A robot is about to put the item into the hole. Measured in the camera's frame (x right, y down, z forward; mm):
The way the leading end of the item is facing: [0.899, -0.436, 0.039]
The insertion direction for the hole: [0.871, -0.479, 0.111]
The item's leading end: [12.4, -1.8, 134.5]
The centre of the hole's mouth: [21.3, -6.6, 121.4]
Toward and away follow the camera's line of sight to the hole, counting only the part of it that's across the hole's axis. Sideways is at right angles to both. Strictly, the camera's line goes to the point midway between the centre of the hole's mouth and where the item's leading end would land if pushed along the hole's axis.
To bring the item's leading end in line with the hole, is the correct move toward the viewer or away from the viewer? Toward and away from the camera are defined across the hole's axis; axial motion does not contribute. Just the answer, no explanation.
Toward
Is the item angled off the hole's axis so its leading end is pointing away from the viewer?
No
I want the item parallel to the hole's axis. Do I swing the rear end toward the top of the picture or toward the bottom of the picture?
Down
